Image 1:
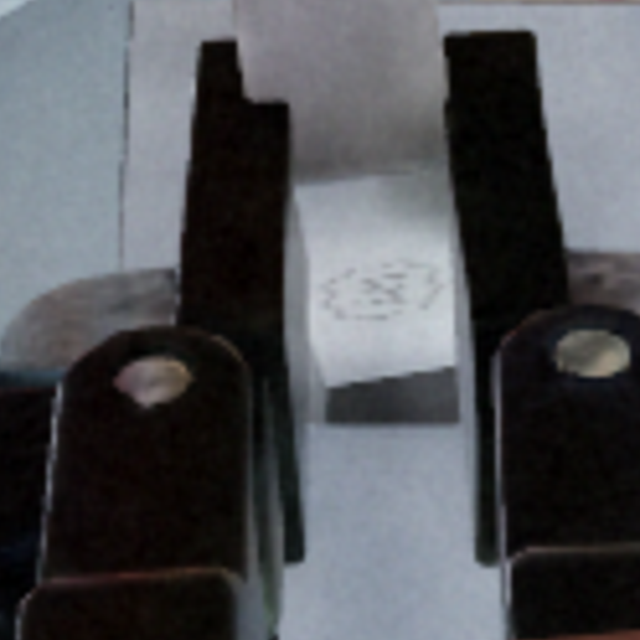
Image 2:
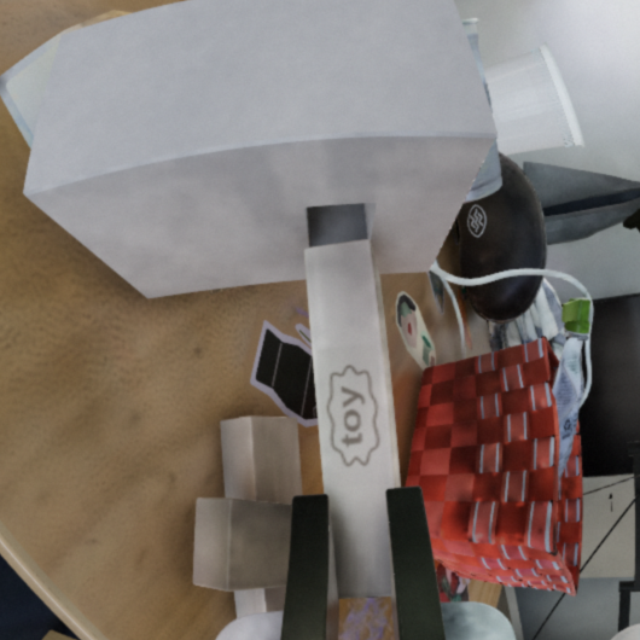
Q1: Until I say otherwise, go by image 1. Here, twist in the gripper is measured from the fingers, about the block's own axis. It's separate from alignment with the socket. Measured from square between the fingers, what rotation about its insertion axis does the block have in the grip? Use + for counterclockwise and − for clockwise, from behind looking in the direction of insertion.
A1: 6°
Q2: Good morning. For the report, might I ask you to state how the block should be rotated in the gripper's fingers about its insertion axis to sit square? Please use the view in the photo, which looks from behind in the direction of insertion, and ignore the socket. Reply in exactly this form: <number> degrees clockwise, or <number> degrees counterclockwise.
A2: 6 degrees clockwise
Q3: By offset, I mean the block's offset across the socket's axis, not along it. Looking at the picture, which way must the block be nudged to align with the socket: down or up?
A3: Down
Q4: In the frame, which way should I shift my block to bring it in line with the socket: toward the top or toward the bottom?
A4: bottom
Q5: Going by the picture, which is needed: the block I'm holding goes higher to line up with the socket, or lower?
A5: lower
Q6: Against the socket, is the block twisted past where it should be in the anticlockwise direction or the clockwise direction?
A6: anticlockwise
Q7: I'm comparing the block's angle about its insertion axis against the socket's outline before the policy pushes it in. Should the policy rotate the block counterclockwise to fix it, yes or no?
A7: No.
